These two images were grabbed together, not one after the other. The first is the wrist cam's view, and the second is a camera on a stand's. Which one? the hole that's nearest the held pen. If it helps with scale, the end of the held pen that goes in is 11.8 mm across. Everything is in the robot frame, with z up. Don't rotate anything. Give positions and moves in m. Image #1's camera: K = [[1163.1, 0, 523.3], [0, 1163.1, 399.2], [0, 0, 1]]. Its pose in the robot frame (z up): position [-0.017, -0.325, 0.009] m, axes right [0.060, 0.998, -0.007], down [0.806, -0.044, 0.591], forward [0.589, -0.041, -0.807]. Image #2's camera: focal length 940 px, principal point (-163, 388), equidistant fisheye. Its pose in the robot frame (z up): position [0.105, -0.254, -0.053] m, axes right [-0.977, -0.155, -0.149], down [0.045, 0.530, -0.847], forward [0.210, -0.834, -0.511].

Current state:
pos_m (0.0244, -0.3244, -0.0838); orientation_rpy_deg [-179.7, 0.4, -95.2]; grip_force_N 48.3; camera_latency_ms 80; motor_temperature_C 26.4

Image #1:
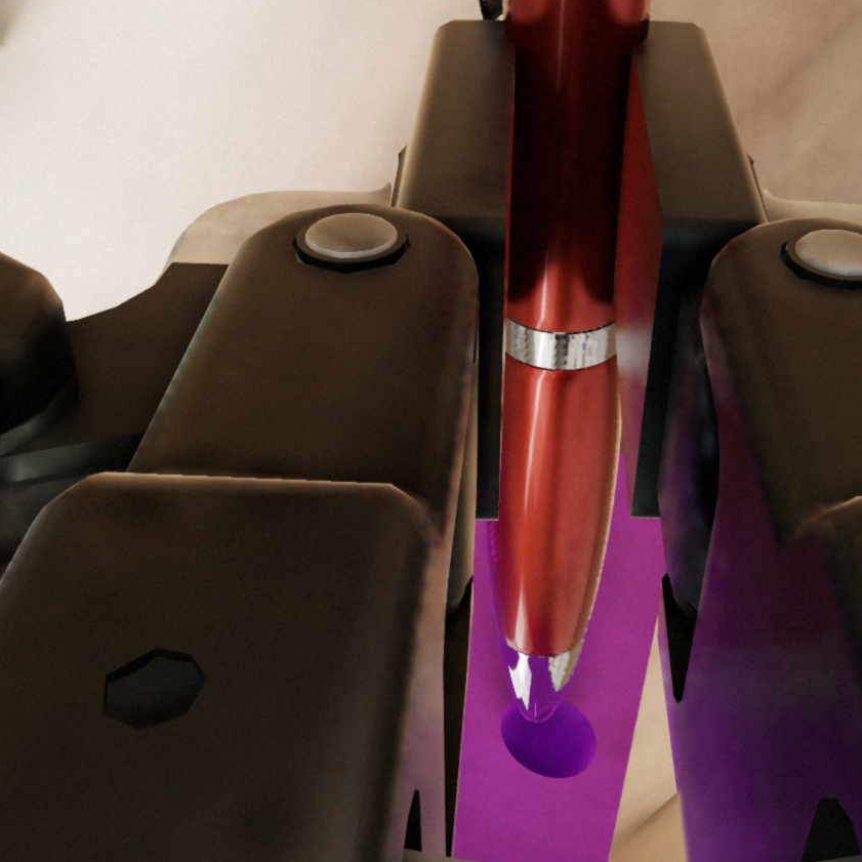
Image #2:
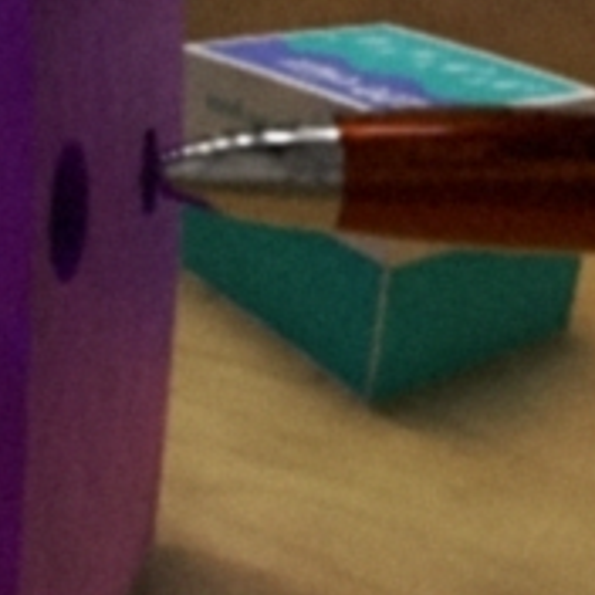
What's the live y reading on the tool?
-0.3244
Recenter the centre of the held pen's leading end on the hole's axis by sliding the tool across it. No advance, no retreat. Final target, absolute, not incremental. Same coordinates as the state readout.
(0.0257, -0.3209, -0.0865)
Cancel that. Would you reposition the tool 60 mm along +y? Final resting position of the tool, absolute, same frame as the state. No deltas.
(0.0244, -0.2644, -0.0838)
